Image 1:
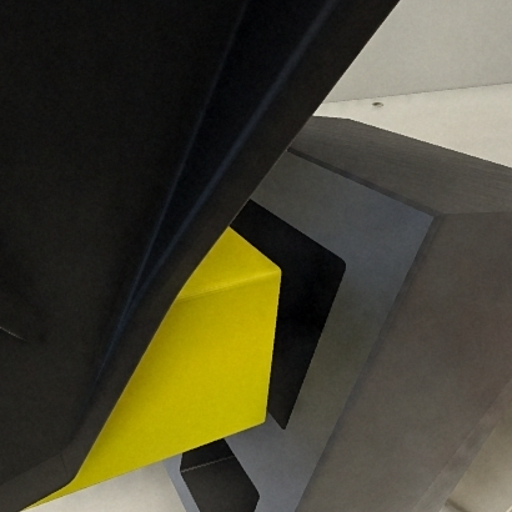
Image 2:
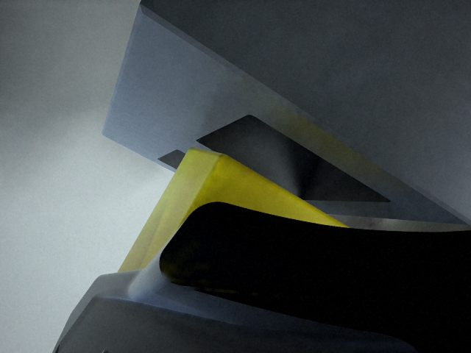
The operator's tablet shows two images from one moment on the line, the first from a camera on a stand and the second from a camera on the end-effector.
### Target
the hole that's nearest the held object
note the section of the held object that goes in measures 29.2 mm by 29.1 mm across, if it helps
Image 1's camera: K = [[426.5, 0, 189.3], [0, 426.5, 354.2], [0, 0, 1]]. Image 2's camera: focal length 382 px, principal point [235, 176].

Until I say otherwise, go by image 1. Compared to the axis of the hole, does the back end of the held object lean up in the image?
no
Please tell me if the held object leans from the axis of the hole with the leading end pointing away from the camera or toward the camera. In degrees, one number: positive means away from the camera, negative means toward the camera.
-7
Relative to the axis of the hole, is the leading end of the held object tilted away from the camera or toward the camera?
toward
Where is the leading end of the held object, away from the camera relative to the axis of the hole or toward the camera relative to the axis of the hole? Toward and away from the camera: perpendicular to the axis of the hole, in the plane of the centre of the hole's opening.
away
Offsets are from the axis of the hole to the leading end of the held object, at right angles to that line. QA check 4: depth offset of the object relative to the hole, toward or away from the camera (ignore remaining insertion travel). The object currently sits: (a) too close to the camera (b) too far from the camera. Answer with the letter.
b
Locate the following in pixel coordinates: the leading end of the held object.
[228, 306]
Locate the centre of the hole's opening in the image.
[256, 306]
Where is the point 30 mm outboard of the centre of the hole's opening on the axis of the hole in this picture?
[77, 329]
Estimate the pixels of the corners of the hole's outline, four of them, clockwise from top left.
[230, 185], [348, 262], [284, 432], [204, 330]
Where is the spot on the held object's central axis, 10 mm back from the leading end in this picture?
[173, 322]
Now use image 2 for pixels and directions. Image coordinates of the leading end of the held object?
[265, 184]
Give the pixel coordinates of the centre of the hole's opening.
[282, 167]
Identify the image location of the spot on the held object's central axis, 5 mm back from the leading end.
[253, 206]
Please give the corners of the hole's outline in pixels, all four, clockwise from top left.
[195, 140], [250, 113], [393, 202], [301, 200]
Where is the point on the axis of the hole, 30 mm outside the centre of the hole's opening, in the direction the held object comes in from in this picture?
[218, 312]
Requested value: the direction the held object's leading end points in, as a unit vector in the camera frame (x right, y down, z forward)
[0.49, -0.87, 0.04]
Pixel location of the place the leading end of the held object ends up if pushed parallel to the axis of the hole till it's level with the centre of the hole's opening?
[274, 164]
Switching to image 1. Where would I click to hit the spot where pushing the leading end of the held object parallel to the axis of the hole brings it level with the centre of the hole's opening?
[251, 303]
